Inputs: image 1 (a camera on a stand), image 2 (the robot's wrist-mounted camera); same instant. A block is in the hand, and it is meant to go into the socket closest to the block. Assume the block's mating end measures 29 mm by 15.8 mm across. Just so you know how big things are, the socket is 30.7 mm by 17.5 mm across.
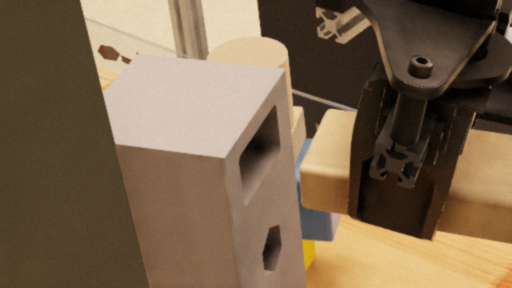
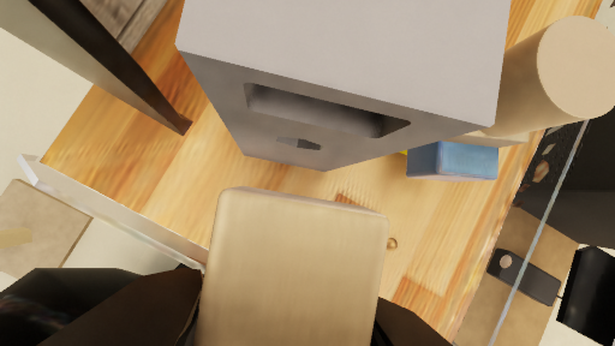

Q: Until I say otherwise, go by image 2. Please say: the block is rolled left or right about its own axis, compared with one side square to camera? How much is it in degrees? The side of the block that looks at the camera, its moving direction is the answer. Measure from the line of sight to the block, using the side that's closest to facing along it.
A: 3 degrees right
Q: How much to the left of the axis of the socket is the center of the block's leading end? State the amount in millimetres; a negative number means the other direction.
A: 0
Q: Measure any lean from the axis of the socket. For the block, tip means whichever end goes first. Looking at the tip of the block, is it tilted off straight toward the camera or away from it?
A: Toward
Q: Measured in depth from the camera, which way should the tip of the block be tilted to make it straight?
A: Away from the camera
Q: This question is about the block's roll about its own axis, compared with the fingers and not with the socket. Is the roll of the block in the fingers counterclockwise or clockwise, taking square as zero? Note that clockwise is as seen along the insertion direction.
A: counterclockwise
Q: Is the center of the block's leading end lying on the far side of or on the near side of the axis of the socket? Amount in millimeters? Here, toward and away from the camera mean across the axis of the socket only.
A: 2 mm to the near side
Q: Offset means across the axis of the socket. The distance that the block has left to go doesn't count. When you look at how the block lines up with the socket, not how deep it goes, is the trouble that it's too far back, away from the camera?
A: No
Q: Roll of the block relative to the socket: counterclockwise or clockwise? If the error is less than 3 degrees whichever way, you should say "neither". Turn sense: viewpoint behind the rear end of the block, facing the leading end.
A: counterclockwise
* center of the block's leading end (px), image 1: [313, 156]
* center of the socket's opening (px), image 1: [260, 154]
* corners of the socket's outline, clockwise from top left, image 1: [275, 102], [281, 150], [245, 208], [238, 158]
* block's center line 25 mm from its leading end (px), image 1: [398, 170]
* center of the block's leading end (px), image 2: [305, 198]
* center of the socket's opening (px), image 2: [322, 115]
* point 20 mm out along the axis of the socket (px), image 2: [303, 214]
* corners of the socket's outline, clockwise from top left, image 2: [242, 80], [415, 122], [376, 139], [248, 110]
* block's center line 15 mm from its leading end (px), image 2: [291, 277]
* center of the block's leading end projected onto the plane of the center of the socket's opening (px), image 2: [321, 112]
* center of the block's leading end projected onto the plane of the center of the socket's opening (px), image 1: [259, 149]
